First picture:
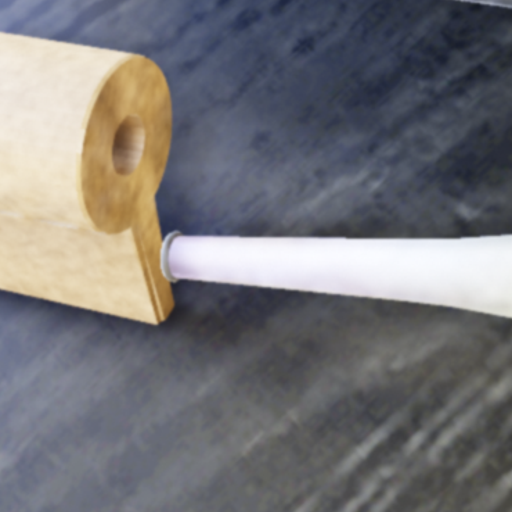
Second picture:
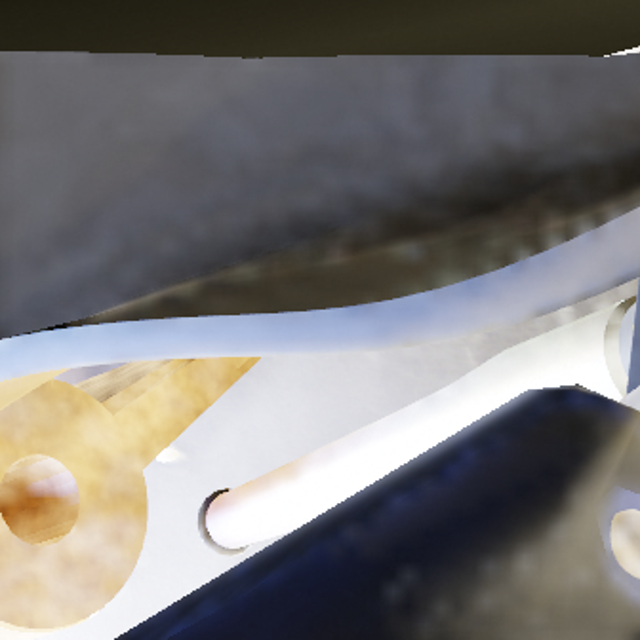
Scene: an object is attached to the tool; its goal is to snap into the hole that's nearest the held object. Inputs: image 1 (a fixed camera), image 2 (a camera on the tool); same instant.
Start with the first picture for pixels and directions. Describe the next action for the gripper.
Swing the object's back end 7° down in the image, pivoting on its leading end. Shift the object 12.3 mm up in the image and 1.6 mm farther from the camera. Then slide it straight in.
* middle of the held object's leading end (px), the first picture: [171, 256]
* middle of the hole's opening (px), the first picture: [128, 145]
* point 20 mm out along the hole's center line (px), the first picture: [270, 171]
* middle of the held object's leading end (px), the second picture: [225, 523]
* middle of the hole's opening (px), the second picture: [39, 500]
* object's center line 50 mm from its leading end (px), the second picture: [578, 385]
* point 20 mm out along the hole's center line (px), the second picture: [186, 448]
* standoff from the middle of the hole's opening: 10.0 mm
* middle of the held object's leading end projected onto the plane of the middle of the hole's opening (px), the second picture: [154, 546]
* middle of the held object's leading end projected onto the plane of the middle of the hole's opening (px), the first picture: [101, 241]
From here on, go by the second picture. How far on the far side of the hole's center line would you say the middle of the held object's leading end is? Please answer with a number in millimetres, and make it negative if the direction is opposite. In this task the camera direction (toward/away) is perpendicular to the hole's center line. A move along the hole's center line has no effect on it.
10.1
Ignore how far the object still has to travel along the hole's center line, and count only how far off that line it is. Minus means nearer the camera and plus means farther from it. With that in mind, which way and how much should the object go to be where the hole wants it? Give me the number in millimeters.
-10.1 mm
